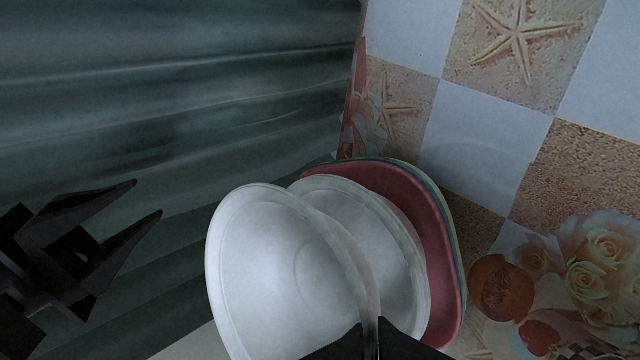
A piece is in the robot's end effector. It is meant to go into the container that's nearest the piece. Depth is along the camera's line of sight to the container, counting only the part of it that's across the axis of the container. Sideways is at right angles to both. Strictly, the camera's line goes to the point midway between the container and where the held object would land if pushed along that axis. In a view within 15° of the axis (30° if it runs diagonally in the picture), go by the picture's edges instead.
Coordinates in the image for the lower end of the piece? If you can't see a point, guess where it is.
(325, 281)
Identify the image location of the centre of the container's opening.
(335, 271)
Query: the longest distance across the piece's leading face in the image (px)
130 px
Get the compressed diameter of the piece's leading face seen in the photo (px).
84 px
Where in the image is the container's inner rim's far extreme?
(295, 298)
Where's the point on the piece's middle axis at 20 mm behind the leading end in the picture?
(302, 293)
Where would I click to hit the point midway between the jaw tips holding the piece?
(370, 332)
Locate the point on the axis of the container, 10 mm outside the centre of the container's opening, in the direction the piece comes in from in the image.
(325, 277)
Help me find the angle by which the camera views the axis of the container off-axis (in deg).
52°
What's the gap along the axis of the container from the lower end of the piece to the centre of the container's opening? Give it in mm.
25 mm
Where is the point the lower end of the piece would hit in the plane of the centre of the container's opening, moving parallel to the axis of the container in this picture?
(351, 264)
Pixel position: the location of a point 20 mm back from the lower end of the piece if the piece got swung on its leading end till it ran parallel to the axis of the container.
(303, 297)
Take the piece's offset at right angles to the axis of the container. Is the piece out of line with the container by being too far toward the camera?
Yes
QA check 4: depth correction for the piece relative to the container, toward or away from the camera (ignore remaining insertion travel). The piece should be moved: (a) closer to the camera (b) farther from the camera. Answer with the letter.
b
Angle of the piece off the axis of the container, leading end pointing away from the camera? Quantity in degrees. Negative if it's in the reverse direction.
5
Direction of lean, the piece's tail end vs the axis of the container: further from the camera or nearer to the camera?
Nearer
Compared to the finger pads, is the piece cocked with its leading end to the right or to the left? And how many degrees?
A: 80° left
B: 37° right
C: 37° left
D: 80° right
B
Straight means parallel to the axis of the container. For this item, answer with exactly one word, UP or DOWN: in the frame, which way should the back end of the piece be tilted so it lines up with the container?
DOWN
